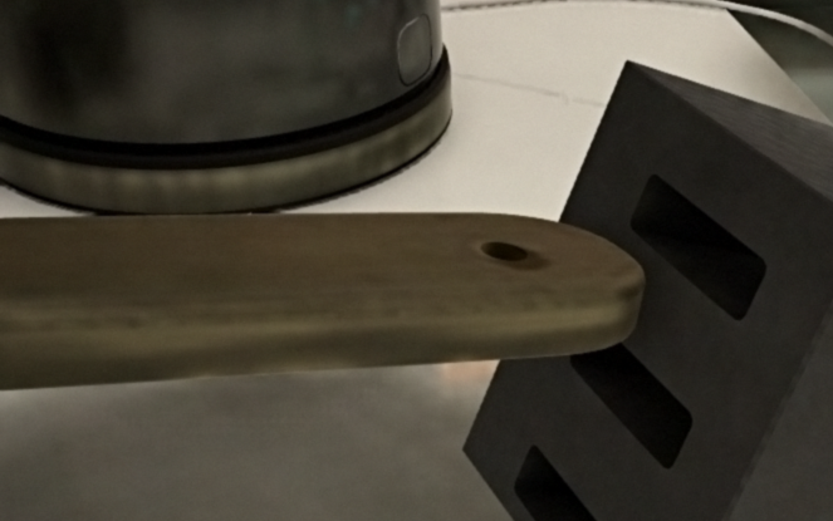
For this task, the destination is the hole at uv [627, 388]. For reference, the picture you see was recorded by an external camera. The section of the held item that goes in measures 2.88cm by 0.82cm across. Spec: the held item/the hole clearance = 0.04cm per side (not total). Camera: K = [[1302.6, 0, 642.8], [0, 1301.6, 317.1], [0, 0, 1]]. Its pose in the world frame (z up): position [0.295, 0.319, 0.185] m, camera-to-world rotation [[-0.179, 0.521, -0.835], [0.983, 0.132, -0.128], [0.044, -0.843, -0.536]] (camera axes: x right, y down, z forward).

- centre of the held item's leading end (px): (621, 276)
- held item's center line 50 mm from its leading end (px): (250, 293)
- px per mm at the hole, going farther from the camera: 4.4
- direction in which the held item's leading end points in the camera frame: [0.82, -0.05, 0.57]
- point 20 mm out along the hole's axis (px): (510, 374)
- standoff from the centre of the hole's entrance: 9.5 mm
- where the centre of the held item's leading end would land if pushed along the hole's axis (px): (675, 286)
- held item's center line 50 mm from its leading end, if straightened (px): (265, 209)
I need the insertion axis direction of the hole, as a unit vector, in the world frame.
[-0.59, 0.69, -0.41]
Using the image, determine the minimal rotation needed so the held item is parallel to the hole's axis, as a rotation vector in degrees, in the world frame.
[-8, -8, -1]
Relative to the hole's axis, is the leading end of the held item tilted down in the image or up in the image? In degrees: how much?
up, 11 degrees
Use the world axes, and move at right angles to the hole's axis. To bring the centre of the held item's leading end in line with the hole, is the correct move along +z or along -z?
-z
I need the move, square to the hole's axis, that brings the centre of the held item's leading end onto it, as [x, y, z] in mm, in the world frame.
[4.3, -5.3, -15.2]
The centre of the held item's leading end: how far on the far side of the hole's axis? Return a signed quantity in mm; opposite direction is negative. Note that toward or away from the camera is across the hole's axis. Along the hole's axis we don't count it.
-7.1
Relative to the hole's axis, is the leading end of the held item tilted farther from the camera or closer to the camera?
closer
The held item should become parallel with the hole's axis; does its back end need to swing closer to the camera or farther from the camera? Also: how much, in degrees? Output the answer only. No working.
closer, 3 degrees
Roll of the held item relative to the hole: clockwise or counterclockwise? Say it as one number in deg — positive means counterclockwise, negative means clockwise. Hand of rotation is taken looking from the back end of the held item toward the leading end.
4
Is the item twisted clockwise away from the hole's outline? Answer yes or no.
No
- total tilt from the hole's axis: 11 degrees
